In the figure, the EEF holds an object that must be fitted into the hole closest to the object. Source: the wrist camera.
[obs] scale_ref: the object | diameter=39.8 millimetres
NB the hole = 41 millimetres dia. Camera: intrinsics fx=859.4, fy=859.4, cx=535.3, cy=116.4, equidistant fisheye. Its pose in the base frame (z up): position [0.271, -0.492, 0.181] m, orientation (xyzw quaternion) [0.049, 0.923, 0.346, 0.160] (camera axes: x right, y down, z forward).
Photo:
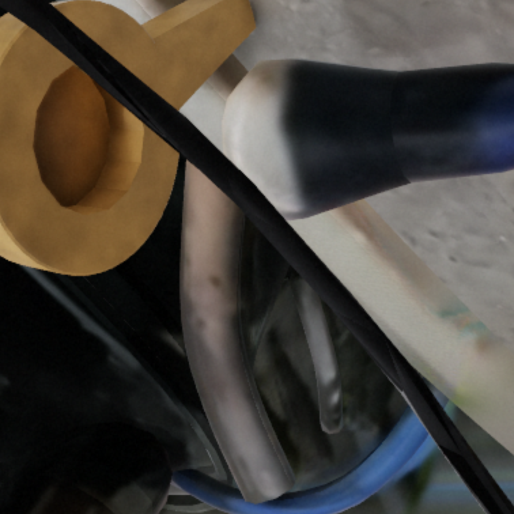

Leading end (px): (250, 142)
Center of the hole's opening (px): (91, 138)
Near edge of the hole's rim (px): (32, 135)
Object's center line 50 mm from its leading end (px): (444, 123)
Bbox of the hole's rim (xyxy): [33, 62, 143, 213]
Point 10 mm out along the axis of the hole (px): (115, 139)
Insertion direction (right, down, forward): [-0.94, -0.02, 0.33]
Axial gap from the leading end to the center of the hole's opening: 46.5 mm
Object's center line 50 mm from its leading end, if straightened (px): (430, 150)
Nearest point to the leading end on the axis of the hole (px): (219, 145)
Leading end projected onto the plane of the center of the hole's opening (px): (122, 136)
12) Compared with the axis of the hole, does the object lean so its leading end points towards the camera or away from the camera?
Towards
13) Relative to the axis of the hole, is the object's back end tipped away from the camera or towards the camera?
Away
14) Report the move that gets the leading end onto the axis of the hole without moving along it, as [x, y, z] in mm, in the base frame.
[0.0, -7.5, 9.2]
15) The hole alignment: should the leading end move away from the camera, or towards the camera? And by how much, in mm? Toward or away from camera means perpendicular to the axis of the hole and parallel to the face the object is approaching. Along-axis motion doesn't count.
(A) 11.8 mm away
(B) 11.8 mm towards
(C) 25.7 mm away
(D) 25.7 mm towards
B
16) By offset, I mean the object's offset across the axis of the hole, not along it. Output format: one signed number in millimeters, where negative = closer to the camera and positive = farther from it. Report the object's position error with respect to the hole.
11.8
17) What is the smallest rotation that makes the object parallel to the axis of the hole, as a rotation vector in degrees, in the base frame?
[0, 13, 2]
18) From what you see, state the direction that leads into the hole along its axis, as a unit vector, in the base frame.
[1.00, 0.00, 0.00]
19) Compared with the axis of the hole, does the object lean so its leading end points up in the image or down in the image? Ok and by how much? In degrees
Down, 7°
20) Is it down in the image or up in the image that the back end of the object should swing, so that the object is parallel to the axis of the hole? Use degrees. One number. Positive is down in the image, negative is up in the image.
+7
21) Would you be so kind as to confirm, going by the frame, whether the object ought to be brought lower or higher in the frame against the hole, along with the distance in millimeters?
Lower, 1.0 mm
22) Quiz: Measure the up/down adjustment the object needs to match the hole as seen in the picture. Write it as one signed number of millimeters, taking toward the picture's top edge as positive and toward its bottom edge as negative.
-1.0 mm
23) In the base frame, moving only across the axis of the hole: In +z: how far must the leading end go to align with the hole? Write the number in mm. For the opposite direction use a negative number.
+9.2
